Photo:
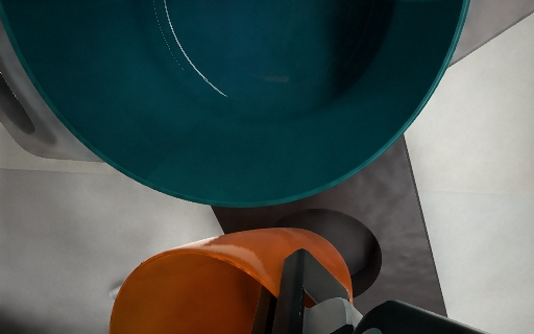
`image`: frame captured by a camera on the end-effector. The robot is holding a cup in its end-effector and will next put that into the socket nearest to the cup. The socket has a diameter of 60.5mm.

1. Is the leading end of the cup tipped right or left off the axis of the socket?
right
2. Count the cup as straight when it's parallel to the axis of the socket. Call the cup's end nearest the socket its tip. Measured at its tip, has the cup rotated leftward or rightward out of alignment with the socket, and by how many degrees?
Rightward, 18.0°
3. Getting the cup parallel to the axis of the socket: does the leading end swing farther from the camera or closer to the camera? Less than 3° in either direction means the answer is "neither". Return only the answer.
closer
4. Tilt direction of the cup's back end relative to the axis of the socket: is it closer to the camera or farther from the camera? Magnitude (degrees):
closer, 19.4°
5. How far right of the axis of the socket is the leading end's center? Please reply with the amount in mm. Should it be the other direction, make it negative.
-9
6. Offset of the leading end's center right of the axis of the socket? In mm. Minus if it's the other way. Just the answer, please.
-9
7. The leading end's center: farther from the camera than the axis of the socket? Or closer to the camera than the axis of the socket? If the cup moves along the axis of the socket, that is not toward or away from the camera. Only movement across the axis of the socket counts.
farther
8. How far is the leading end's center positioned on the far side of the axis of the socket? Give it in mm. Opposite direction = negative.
+4
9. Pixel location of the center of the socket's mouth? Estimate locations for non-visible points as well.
(319, 259)
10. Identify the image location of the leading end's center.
(299, 279)
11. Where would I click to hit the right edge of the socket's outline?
(381, 265)
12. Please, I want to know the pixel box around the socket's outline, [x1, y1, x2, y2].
[260, 208, 381, 304]
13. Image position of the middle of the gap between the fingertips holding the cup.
(306, 282)
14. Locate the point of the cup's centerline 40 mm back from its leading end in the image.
(262, 318)
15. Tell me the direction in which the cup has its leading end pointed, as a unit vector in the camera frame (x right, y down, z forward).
[0.44, -0.09, 0.89]
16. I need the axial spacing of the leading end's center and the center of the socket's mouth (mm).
11 mm
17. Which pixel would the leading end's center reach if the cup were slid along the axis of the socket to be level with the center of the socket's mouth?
(300, 264)
